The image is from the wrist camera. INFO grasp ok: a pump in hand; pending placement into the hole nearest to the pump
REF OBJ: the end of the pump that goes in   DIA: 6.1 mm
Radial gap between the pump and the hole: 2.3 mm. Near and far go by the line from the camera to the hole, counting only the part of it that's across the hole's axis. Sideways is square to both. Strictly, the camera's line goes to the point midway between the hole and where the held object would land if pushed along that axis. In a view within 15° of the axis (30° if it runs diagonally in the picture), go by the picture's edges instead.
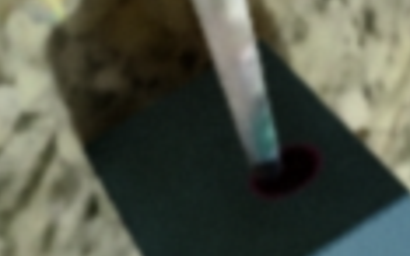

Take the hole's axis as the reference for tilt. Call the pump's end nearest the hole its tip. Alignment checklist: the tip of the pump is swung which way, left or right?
left
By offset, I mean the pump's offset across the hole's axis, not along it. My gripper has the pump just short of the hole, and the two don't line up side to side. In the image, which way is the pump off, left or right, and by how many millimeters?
Left, 2.5 mm
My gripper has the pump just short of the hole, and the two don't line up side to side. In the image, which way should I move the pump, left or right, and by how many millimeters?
Right, 2.5 mm
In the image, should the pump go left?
No
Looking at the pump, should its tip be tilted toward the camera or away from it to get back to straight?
toward
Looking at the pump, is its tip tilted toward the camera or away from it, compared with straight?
away
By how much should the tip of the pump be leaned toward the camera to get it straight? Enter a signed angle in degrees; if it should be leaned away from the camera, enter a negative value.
13°
